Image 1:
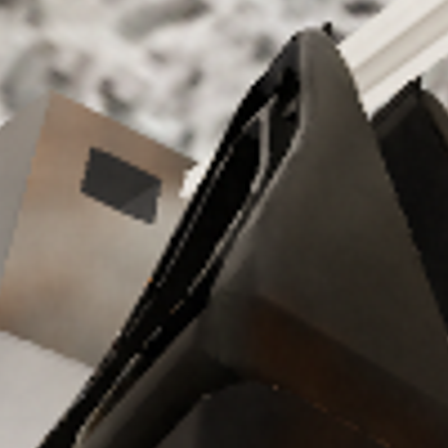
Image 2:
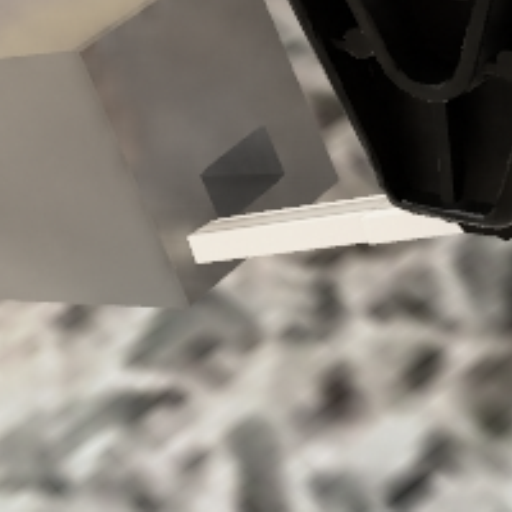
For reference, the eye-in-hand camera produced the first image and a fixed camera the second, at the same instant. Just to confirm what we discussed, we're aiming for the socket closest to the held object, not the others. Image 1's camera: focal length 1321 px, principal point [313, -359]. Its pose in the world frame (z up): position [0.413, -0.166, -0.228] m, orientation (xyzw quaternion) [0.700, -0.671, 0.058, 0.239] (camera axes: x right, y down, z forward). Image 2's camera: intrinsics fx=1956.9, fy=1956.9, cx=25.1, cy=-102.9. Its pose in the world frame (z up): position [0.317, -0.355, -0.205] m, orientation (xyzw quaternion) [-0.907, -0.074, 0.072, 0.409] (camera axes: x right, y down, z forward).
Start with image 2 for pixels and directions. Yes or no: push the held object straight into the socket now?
No. Tilt the held object's back end 6° toward the bottom of the picture and 5° nearer to the camera, pivoting on its leading end. Turn it 8° anticlockwise, as seen from its back end. Shift the held object 0.0071 m toward the top of the picture and 0.0080 m further from the camera. Then slide it straight in.
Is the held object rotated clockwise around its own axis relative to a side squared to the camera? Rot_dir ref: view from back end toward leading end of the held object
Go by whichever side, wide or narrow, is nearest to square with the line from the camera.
no
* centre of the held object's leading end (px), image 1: [198, 194]
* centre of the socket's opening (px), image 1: [122, 186]
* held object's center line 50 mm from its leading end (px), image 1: [411, 34]
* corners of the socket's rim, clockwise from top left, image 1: [90, 145], [162, 179], [153, 227], [79, 193]
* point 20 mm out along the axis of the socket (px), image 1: [212, 126]
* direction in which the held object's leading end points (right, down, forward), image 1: [-0.52, 0.61, 0.60]
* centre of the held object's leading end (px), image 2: [203, 241]
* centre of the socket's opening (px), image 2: [243, 174]
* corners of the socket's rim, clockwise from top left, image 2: [199, 173], [263, 123], [285, 175], [222, 227]
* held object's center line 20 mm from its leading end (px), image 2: [352, 221]
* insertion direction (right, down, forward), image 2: [-0.62, 0.13, 0.78]
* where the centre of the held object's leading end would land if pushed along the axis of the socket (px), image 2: [191, 241]
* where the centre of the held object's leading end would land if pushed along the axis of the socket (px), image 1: [189, 199]
